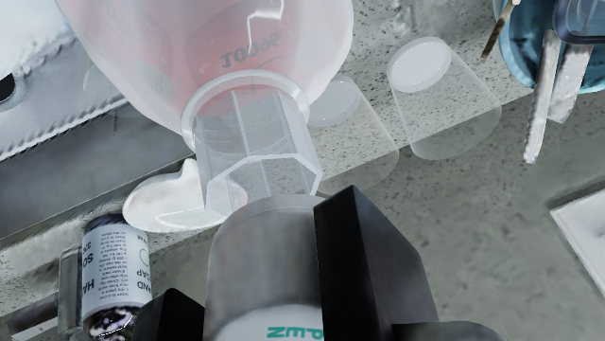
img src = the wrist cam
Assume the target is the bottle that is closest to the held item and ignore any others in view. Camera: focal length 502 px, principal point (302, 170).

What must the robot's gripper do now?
Swing the held item's rear end 11° right and 20° away from the camera, pivoting on its leading end. Shift the held item 2.6 mm left and 4.4 mm away from the camera. Then slide it straight on.
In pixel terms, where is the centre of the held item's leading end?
(294, 259)
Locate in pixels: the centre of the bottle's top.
(264, 192)
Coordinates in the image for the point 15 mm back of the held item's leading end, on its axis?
(294, 321)
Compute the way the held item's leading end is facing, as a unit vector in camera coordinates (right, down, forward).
[-0.01, -0.57, 0.82]
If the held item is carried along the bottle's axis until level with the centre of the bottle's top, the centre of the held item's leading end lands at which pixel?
(272, 178)
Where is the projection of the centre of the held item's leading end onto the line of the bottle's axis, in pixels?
(284, 271)
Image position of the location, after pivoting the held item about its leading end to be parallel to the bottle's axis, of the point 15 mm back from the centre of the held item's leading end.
(314, 332)
